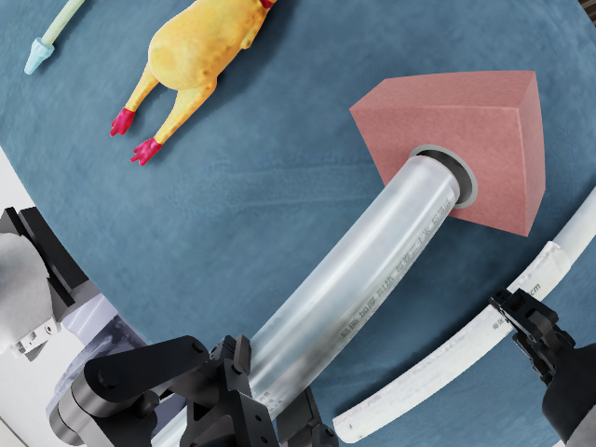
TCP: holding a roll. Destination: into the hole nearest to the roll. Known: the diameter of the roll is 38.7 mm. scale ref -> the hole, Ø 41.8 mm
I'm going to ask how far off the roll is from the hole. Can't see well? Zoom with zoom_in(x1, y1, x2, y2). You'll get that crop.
zoom_in(250, 100, 510, 360)
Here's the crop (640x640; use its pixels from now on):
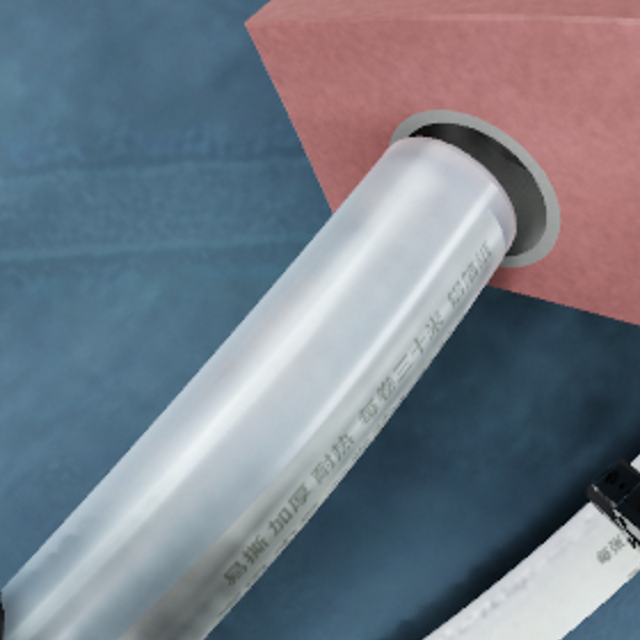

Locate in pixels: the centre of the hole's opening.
(471,193)

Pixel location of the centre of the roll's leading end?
(452,192)

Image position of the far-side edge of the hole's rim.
(441,232)

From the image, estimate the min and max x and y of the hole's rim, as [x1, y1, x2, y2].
[400, 122, 546, 256]

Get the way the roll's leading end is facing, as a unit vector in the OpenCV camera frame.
[0.67, -0.72, 0.17]

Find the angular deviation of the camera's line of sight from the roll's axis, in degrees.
57.4

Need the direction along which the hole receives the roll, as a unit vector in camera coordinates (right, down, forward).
[0.67, -0.69, 0.28]

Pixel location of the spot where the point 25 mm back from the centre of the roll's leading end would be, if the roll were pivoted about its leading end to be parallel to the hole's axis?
(402,259)

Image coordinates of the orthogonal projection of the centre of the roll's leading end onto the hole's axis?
(466,200)

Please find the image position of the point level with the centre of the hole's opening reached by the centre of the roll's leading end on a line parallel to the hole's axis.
(458,185)

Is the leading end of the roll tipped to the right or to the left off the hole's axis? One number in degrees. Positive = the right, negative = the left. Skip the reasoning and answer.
0.0

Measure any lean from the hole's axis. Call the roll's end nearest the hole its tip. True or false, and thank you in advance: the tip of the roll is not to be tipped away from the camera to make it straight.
False

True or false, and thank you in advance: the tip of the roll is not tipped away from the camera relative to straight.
True

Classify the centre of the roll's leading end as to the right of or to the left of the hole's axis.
left

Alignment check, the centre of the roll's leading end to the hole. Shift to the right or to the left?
right
